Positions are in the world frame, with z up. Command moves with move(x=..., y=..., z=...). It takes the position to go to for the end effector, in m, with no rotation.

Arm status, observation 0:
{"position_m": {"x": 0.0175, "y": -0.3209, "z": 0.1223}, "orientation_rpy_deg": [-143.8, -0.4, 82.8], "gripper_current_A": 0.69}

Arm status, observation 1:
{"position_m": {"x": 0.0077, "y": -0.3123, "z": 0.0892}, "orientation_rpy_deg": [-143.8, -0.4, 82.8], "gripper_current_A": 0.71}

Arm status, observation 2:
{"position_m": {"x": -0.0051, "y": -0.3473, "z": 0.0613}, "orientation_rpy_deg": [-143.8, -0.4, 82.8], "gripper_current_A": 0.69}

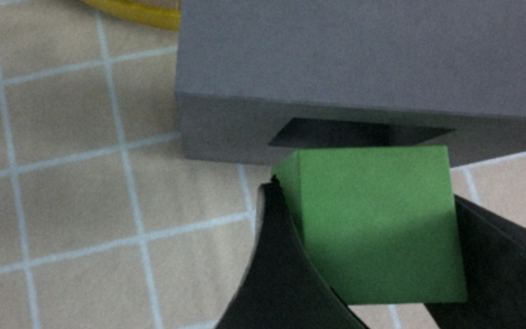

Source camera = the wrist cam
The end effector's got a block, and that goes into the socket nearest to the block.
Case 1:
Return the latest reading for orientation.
[-143.8, -0.4, 82.8]

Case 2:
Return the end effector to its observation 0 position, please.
move(x=0.0175, y=-0.3209, z=0.1223)
